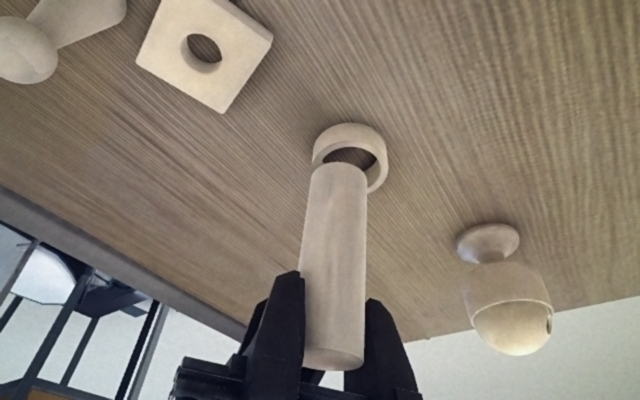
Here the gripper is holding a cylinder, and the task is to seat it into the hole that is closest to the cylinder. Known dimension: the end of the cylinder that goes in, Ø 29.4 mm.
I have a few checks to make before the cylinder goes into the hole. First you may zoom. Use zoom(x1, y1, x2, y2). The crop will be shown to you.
zoom(160, 70, 490, 400)
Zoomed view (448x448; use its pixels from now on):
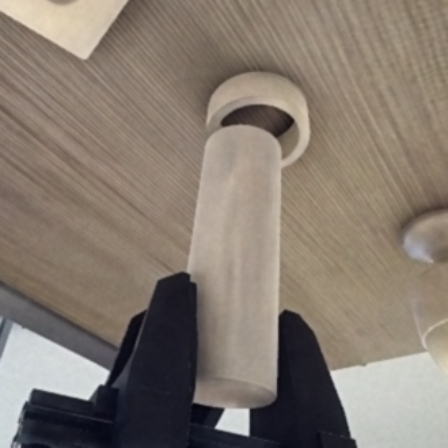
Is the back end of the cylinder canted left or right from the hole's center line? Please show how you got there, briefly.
Leading end at (243, 149)
50 mm back along its center line: (233, 265)
If it were straight, that would be at (241, 258)
The difference has a component of 8.4 px left
At about 3.11 px/mm, that's 8.4 / 3.11 = 2.7 mm
Its back end leans asin(2.7 / 50) = 3° that way, so its leading end points right
Answer: Left
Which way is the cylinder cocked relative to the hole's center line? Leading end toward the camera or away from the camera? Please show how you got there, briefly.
If it were straight, the cylinder would be seen about 44° from end-on
It's seen about 49° from end-on
Its back end leans 49 - 44 = 5° away from the camera, so its leading end points toward the camera
Answer: Toward
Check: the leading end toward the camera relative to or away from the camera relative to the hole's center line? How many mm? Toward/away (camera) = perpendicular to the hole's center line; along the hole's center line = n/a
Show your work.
Leading end at (243, 149), hole at (257, 137)
Gap along the axis ≈ 6.7 mm
Pushed straight in, it lands at (243, 138)
Its miss has a component of 0.4 px away from the camera
Scale that way ≈ 1.87 px/mm
Offset = 0.4 / 1.87 = 0.2 mm
Answer: Away, 0.2 mm
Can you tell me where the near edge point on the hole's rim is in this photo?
(257, 104)
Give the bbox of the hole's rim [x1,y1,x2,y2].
[216, 105, 299, 166]
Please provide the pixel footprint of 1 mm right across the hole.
2.5
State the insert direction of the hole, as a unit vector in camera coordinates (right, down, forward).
[0.04, -0.73, 0.68]
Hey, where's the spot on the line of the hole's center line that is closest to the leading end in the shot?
(257, 149)
